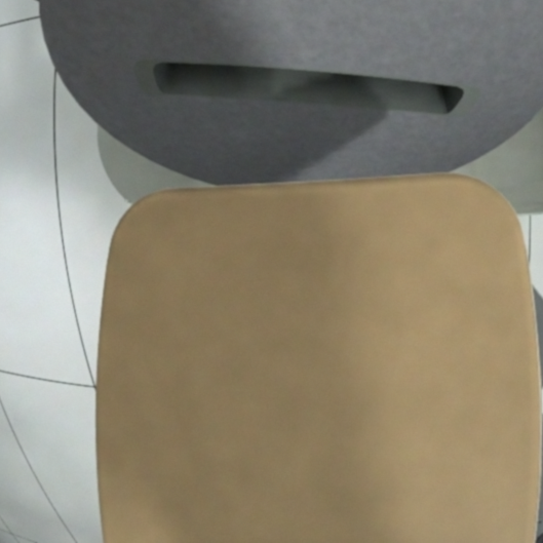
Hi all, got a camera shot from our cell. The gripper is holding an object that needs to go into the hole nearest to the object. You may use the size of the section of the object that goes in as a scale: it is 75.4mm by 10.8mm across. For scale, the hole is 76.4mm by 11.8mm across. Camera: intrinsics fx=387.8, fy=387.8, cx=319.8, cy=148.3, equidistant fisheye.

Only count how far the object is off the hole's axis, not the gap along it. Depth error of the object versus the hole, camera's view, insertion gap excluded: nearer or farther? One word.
nearer
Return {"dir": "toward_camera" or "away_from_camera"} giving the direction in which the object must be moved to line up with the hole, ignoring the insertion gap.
{"dir": "away_from_camera"}
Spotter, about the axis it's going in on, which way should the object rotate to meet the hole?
Clockwise
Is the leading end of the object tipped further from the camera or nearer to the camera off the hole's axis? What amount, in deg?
Nearer, 3 degrees
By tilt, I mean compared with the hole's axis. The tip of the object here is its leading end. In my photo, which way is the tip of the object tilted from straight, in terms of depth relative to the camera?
Toward the camera
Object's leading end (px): [303, 187]
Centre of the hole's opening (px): [312, 87]
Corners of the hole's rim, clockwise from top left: [150, 61], [468, 88], [450, 115], [159, 93]
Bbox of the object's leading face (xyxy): [152, 167, 471, 201]
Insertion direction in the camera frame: [-0.01, -0.86, 0.51]
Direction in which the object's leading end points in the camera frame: [0.00, -0.88, 0.47]
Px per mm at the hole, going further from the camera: 2.7
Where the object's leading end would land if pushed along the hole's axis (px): [305, 67]
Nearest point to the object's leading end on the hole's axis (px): [312, 202]
